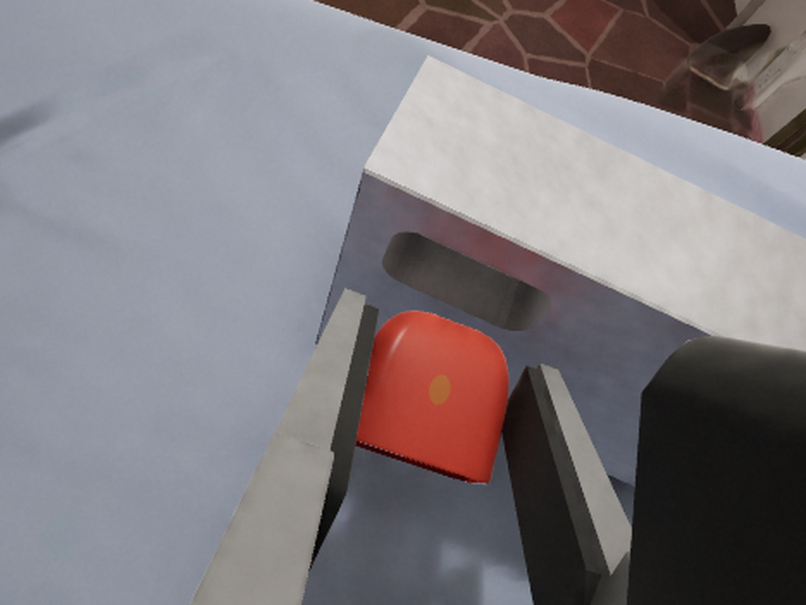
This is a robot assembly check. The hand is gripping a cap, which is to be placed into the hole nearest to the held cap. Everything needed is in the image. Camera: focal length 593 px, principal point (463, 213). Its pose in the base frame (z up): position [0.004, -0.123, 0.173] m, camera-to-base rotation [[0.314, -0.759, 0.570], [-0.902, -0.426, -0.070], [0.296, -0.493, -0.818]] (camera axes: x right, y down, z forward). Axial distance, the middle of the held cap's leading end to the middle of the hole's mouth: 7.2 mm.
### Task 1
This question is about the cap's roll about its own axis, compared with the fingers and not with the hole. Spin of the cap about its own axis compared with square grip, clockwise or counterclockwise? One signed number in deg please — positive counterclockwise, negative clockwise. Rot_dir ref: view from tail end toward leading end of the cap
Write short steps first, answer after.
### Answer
Across its leading end, its midline runs from (402, 308) to (495, 342)
Square in the fingers, that would run from (402, 307) to (494, 342)
So it's rolled about 2° counterclockwise
=> 2
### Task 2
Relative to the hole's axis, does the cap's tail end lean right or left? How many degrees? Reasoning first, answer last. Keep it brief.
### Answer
Leading end at (449, 325)
20 mm back along its center line: (418, 429)
If it were straight, that would be at (412, 423)
The difference has a component of 7.6 px right
At about 5.61 px/mm, that's 7.6 / 5.61 = 1.4 mm
Its tail end leans asin(1.4 / 20) = 4° that way, so its leading end points left
=> 4° right
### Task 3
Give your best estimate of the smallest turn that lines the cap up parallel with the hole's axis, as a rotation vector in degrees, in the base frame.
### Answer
[0, 8, -5]
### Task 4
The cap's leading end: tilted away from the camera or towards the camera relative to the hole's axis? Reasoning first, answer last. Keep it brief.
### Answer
If it were straight, the cap would be seen about 66° from end-on
It's seen about 74° from end-on
Its tail end leans 74 - 66 = 8° away from the camera, so its leading end points towards the camera
=> Towards
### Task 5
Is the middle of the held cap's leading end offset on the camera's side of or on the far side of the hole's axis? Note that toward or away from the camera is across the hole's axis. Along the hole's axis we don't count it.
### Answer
Far side
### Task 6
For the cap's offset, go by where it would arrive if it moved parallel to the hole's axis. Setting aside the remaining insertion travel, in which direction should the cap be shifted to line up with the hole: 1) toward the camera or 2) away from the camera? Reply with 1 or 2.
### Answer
1
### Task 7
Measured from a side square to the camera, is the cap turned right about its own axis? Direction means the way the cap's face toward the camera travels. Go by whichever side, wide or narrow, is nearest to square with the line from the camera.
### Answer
Yes
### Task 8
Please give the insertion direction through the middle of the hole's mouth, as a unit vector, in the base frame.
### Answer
[1.00, 0.00, 0.00]
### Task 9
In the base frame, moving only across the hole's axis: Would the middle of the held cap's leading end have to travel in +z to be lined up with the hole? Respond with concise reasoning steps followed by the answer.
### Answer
Move right ≈ -0.2 mm, along [0.00, -0.99, 0.14]
Move away from the camera ≈ -4.4 mm, along [0.00, -0.14, -0.99]
z: -0.2 × 0.14 + -4.4 × -0.99 = 4.3 mm
=> Yes
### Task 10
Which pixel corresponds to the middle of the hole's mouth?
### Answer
(463, 284)
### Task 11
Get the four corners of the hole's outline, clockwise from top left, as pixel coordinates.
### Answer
(397, 223), (562, 299), (519, 337), (377, 271)
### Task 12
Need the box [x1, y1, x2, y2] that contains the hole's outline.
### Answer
[377, 223, 562, 337]
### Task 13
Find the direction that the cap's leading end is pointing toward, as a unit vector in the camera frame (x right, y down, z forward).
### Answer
[0.27, -0.85, 0.44]
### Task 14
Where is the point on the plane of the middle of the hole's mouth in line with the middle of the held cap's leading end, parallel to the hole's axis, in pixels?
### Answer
(460, 294)
